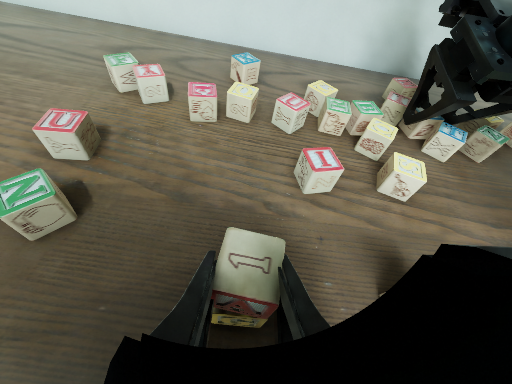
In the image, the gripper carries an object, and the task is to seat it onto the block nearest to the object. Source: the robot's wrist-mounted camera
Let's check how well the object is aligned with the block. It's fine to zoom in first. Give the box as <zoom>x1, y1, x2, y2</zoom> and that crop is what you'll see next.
<zoom>170, 230, 300, 360</zoom>
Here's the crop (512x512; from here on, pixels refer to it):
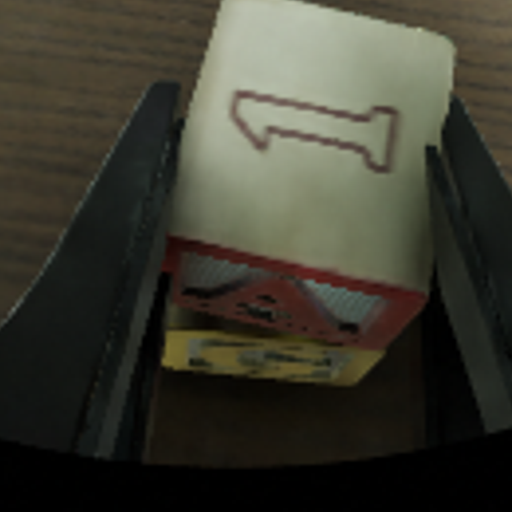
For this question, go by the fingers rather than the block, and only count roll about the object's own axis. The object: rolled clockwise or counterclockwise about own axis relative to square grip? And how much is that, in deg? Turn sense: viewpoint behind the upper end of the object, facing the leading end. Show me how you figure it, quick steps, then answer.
Across its leading end, its midline runs from (190, 185) to (393, 232)
Square in the fingers, that would run from (186, 202) to (394, 214)
So it's rolled about 10° clockwise
Answer: 10° clockwise
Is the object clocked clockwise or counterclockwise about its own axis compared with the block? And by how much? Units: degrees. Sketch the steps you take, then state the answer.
Across its leading end, its midline runs from (190, 185) to (393, 232)
Matched to the block, that would run from (187, 197) to (394, 220)
So it's rolled about 7° clockwise
Answer: 7° clockwise
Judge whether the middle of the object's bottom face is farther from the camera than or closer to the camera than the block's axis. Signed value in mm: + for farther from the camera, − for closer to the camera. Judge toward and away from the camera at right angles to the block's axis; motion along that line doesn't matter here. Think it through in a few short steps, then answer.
Leading end at (291, 209), block at (287, 218)
Gap along the axis ≈ 2.0 mm
Pushed straight on, it lands at (290, 213)
Its miss has a component of 5.4 px farther from the camera
Scale that way ≈ 7.36 px/mm
Offset = 5.4 / 7.36 = 0.7 mm
Answer: 0.7
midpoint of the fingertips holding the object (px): (301, 115)
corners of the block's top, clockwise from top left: (200, 100), (392, 123), (386, 352), (162, 330)
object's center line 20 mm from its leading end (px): (309, 157)
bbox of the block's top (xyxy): [162, 100, 392, 352]
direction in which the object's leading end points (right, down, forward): [-0.15, 0.62, 0.77]
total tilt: 1°
